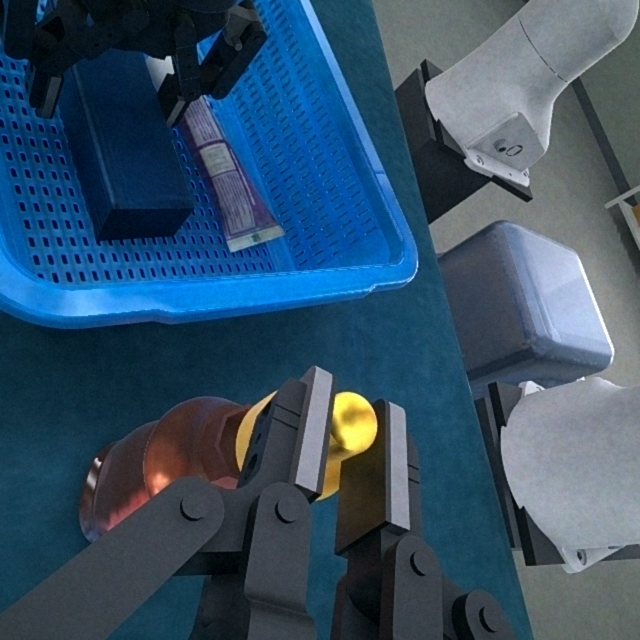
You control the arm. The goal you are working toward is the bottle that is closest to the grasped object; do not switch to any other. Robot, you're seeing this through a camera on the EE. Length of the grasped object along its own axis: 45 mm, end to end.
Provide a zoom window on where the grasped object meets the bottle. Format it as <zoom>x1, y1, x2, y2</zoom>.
<zoom>180, 300, 470, 590</zoom>
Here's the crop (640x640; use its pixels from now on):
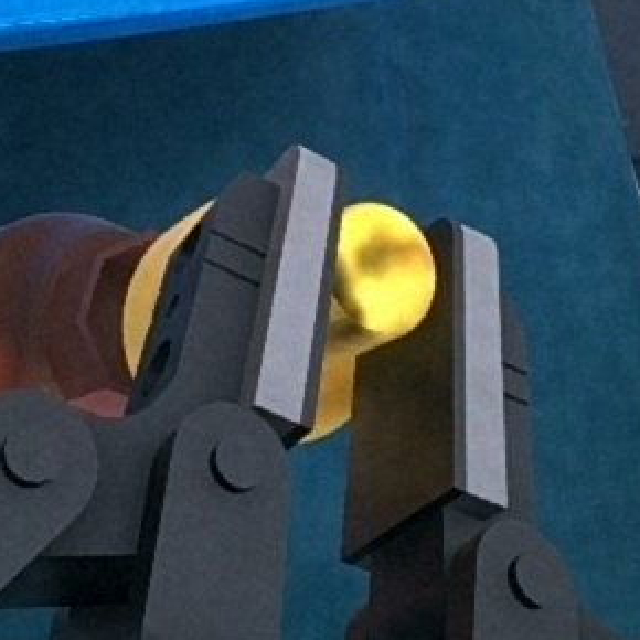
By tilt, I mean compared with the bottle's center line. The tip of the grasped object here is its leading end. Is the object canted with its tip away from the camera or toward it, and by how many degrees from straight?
Tip away from the camera, 10°
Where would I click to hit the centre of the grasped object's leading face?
[232, 328]
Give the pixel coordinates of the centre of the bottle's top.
[159, 318]
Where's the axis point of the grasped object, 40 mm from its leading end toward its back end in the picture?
[361, 276]
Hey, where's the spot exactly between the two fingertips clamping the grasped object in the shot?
[351, 272]
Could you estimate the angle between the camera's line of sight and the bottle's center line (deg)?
32 deg
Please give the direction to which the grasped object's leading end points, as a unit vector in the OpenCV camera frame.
[-0.45, 0.37, 0.81]
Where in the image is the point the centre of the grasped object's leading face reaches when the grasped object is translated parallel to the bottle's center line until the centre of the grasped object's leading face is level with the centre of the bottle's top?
[168, 353]
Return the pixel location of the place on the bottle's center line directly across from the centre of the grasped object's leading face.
[221, 291]
